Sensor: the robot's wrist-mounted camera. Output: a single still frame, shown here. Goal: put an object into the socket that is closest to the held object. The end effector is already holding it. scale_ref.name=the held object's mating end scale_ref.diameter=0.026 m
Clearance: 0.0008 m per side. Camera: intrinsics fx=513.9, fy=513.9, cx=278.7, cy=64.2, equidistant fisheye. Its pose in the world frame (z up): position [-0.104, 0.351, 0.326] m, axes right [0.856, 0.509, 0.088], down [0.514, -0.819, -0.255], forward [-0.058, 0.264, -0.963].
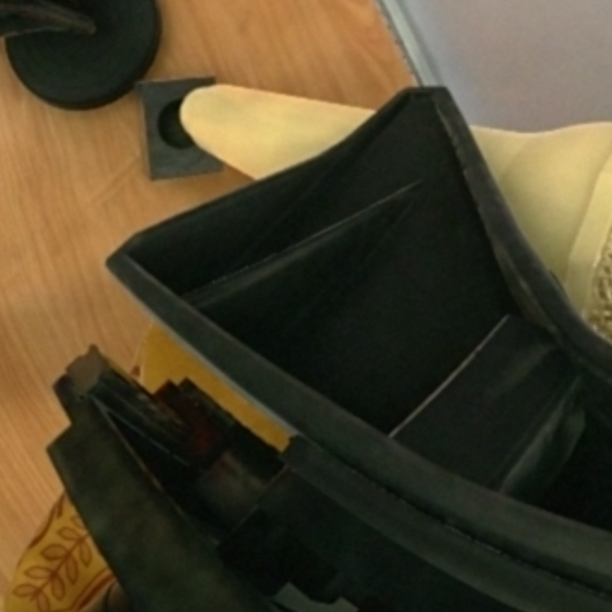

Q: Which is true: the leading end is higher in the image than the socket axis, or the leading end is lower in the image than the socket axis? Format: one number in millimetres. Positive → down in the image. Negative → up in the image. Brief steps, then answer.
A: Leading end at [204, 112], socket at [182, 124]
Gap along the axis ≈ 32.3 mm
Pushed straight in, it lands at [187, 109]
Its miss has a component of 14.6 px up in the image
Scale that way ≈ 1.82 px/mm
Offset = 14.6 / 1.82 = 8.0 mm
So: -8.0
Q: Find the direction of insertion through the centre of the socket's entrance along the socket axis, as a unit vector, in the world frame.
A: [-0.40, 0.00, -0.92]
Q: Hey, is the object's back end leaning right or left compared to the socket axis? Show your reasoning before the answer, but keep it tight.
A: Leading end at [204, 112]
50 mm back along its center line: [249, 129]
If it were straight, that would be at [240, 120]
The difference has a component of 9.1 px right
At about 2.34 px/mm, that's 9.1 / 2.34 = 3.9 mm
Its back end leans asin(3.9 / 50) = 4° that way, so its leading end points left
So: right
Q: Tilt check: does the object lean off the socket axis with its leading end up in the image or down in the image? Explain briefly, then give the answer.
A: Leading end at [204, 112]
50 mm back along its center line: [249, 129]
If it were straight, that would be at [240, 120]
The difference has a component of 9.4 px down in the image
At about 2.5 px/mm, that's 9.4 / 2.5 = 3.8 mm
Its back end leans asin(3.8 / 50) = 4° that way, so its leading end points up in the image
So: up
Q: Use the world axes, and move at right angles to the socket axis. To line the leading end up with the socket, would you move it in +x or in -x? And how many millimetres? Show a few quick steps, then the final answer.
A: Move right ≈ -3.0 mm, along [0.76, 0.56, -0.33]
Move down in the image ≈ 8.0 mm, along [0.52, -0.83, -0.22]
x: -3.0 × 0.76 + 8.0 × 0.52 = 1.9 mm
So: 1.9 mm +x
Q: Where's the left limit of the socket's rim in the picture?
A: [157, 124]
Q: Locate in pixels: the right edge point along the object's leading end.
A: [227, 112]
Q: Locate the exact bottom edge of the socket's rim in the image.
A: [182, 149]
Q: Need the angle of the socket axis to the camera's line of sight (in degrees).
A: 15
